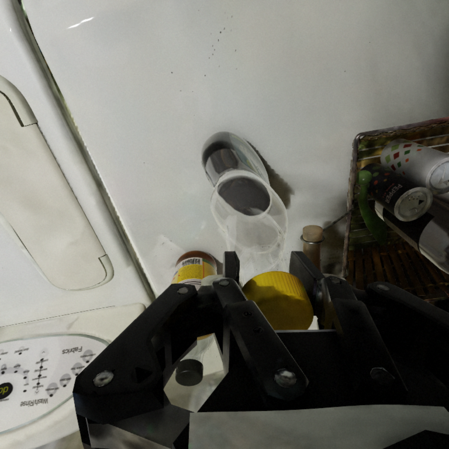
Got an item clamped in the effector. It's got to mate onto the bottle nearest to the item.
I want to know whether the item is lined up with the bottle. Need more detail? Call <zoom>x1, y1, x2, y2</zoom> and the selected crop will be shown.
<zoom>200, 210, 320, 330</zoom>
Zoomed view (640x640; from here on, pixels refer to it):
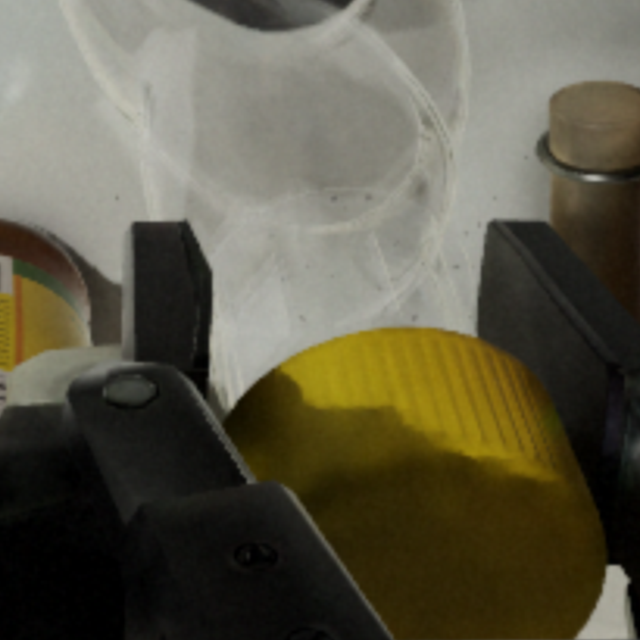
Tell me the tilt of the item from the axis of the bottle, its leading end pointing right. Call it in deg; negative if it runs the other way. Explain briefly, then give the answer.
Leading end at [383, 462]
10 mm back along its center line: [405, 540]
If it were straight, that would be at [406, 541]
The difference has a component of 0.1 px left
At about 10.84 px/mm, that's 0.1 / 10.84 = 0.0 mm
Its rear end leans asin(0.0 / 10) = 0° that way
So: 0
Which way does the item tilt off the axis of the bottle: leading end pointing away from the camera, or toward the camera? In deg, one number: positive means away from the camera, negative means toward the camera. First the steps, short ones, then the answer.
If it were straight, the item would be seen about 47° from end-on
It's seen about 46° from end-on
Its rear end leans 47 - 46 = 1° toward the camera, so its leading end points away from the camera
So: 1
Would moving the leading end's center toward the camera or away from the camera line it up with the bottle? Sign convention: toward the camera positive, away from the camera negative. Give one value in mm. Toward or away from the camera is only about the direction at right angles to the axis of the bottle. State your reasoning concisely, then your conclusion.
Leading end at [383, 462], bottle at [362, 416]
Gap along the axis ≈ 11.2 mm
Pushed straight on, it lands at [361, 384]
Its miss has a component of 31.0 px toward the camera
Scale that way ≈ 6.91 px/mm
Offset = 31.0 / 6.91 = 4.5 mm
So: -4.5
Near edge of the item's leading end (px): [347, 331]
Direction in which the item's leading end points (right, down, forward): [-0.05, -0.49, 0.87]
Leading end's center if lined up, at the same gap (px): [384, 494]
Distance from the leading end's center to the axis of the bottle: 4.6 mm
